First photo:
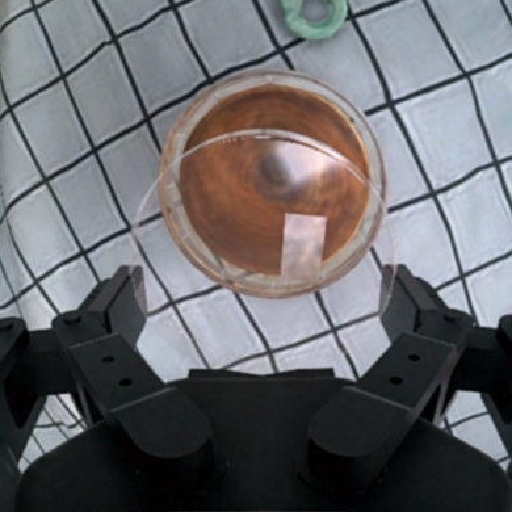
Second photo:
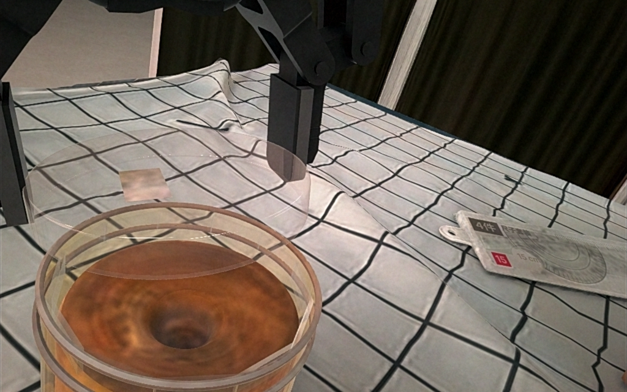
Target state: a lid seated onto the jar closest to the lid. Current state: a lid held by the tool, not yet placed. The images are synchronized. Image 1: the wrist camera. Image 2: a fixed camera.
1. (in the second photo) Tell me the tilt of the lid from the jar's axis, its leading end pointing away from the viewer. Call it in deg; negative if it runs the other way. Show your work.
Leading end at (179, 201)
10 mm back along its center line: (178, 174)
If it were straight, that would be at (183, 175)
The difference has a component of 0.8 px away from the viewer
At about 1.44 px/mm, that's 0.8 / 1.44 = 0.6 mm
Its rear end leans asin(0.6 / 10) = 3° that way, so its leading end points toward the viewer
So: -3
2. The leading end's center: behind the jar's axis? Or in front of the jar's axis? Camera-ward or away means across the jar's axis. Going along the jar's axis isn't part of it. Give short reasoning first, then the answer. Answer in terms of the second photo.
Leading end at (179, 201), jar at (192, 271)
Gap along the axis ≈ 11.8 mm
Pushed straight on, it lands at (175, 231)
Its miss has a component of 38.0 px away from the viewer
Scale that way ≈ 1.85 px/mm
Offset = 38.0 / 1.85 = 20.5 mm
So: Behind
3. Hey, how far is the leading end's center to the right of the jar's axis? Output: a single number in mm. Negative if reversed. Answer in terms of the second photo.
-7.4
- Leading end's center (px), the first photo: (262, 258)
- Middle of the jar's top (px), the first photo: (269, 188)
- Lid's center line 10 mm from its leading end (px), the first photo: (262, 271)
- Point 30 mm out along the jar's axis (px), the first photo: (254, 203)
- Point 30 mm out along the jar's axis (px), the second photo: (207, 187)
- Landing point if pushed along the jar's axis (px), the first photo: (267, 248)
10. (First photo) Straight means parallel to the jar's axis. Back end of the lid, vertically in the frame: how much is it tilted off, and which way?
7°, down
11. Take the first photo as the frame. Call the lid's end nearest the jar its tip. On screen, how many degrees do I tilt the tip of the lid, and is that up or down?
7°, down
